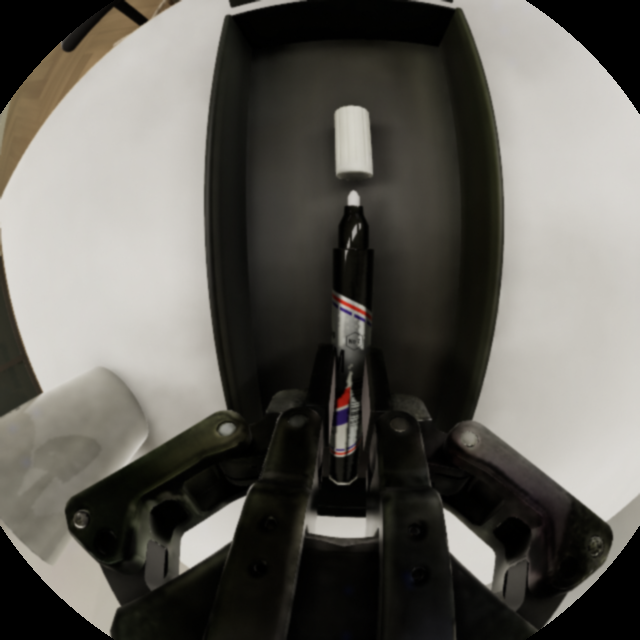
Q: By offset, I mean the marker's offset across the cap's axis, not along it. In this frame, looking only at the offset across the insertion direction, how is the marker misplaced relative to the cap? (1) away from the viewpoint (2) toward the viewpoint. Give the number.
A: 2

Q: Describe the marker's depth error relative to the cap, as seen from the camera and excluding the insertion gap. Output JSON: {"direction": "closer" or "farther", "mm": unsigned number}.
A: {"direction": "closer", "mm": 3.7}
